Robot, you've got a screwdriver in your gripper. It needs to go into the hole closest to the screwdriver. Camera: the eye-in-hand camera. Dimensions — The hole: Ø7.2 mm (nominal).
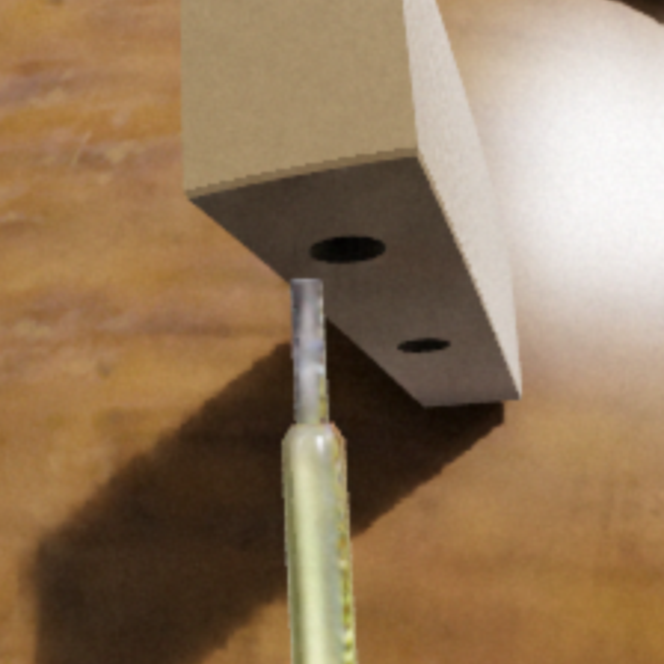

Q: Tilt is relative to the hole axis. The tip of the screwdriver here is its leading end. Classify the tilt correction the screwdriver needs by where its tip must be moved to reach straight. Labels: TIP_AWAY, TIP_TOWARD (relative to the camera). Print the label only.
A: TIP_AWAY
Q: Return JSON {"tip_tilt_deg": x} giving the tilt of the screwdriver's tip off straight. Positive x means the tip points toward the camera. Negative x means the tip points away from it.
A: {"tip_tilt_deg": 8}
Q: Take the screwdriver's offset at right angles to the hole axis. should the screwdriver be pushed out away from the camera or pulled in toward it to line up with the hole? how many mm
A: pulled in toward the camera, 1.5 mm
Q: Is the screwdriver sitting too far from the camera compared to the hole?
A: Yes
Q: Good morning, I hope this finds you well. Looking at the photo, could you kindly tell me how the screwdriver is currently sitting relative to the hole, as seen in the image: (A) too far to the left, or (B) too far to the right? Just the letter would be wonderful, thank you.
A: A
